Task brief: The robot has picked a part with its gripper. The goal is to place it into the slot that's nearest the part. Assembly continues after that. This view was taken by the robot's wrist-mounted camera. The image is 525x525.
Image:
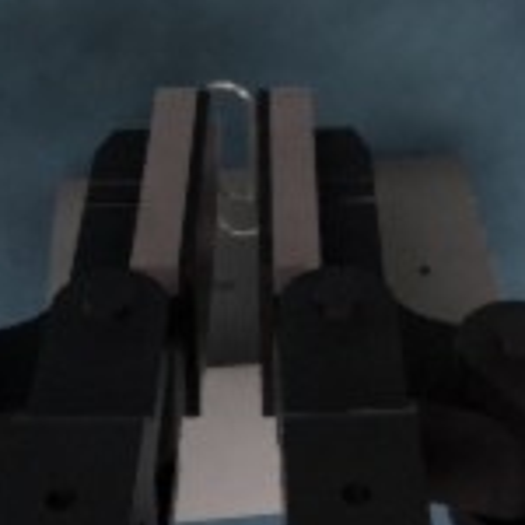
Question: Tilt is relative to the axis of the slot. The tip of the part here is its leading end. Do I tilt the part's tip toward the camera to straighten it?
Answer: Yes.
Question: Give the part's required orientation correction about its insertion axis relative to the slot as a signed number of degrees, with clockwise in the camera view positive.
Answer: -20°
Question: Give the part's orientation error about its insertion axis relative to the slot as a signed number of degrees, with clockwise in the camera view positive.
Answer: 20°
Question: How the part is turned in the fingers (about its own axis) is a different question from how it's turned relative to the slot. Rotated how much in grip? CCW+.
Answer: -16°
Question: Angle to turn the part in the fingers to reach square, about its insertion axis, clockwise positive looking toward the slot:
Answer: -16°
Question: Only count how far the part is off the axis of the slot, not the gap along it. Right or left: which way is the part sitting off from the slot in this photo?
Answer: right
